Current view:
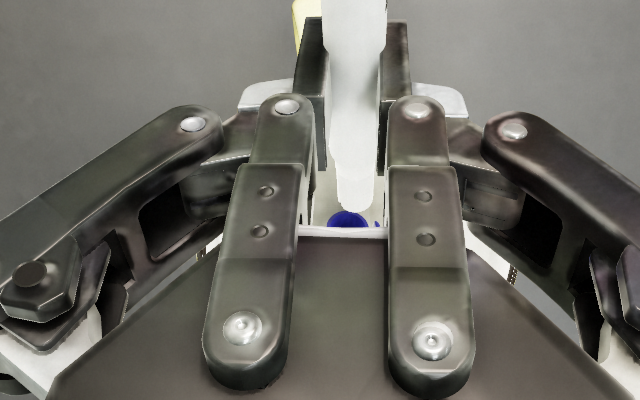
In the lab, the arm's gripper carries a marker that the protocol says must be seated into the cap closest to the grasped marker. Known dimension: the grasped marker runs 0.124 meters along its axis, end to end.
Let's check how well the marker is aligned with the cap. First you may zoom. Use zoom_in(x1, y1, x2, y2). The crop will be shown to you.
zoom_in(270, 140, 420, 290)
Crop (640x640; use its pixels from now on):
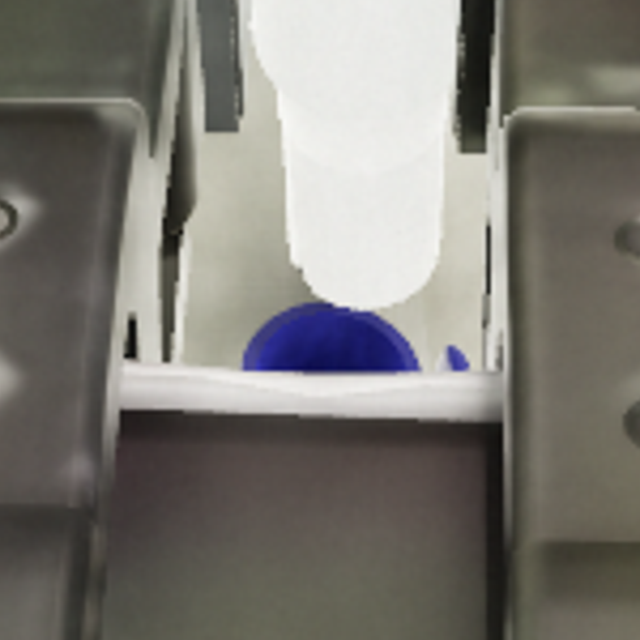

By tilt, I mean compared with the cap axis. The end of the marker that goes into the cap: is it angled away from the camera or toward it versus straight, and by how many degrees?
Away from the camera, 3°

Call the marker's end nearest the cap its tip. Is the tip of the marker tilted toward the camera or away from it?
away

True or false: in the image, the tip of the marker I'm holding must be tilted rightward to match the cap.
False

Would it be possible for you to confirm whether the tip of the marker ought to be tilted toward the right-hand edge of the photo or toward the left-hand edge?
It ought to be tilted toward the left-hand edge.

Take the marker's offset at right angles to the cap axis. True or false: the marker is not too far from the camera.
False
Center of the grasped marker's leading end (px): (364,243)
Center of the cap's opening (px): (332,381)
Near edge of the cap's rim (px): (314,448)
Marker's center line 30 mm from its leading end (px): (362,28)
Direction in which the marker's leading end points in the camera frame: [0.05, 0.50, 0.87]
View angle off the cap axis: 29°
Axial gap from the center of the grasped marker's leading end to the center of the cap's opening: 19.7 mm
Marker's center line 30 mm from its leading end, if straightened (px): (422,24)
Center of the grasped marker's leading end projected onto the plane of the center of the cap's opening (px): (333,361)
